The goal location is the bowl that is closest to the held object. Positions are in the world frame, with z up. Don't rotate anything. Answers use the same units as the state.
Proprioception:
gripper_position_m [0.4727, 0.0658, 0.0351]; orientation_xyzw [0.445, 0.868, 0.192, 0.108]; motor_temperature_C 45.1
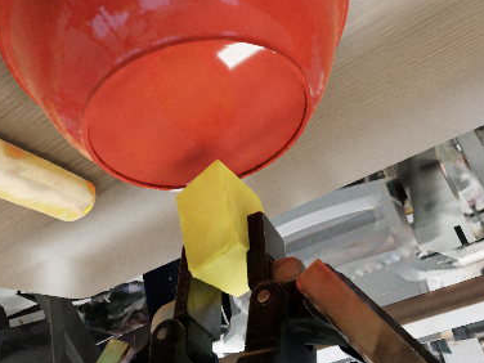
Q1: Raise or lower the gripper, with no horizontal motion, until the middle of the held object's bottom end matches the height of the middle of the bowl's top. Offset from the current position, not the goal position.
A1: [0.0000, 0.0000, -0.0219]
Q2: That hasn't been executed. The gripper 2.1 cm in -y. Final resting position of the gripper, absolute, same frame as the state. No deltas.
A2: [0.4727, 0.0448, 0.0351]
